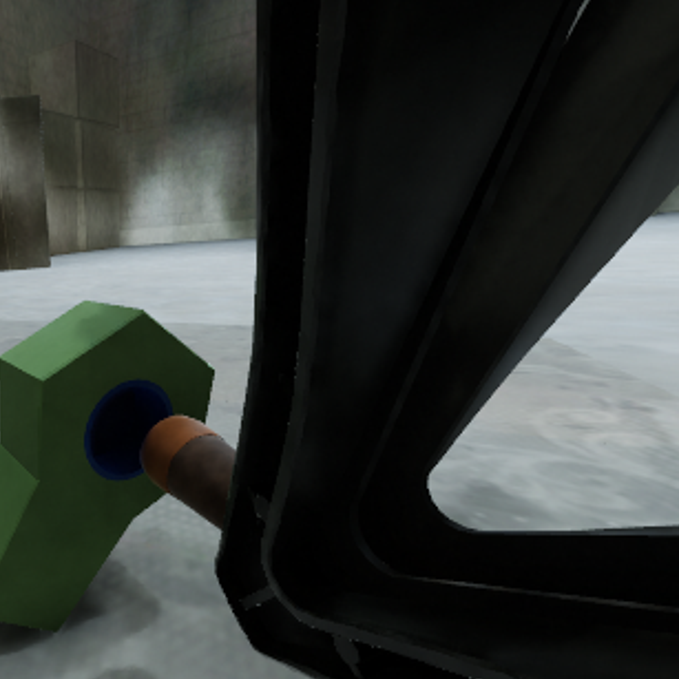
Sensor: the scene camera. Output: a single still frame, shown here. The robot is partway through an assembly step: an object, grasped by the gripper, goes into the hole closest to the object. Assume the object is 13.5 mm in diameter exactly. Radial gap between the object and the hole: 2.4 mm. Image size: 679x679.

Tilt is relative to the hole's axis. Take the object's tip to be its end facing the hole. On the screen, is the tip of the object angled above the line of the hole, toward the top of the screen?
Yes
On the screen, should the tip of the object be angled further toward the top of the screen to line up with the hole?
No
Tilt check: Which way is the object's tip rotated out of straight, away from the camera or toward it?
The tip is rotated 3.1° away from the camera.
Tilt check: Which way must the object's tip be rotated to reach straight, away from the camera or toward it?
The tip must be rotated 3.1° toward the camera.
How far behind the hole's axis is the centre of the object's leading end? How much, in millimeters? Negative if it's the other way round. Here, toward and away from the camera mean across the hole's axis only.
+2.3
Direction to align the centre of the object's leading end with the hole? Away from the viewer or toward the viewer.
toward
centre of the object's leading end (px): (165, 444)
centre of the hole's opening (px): (130, 432)
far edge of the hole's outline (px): (160, 448)
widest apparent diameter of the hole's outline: 94 px
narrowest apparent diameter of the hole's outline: 71 px
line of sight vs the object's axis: 41.1 degrees
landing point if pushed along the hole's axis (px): (141, 431)
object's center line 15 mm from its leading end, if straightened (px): (223, 474)
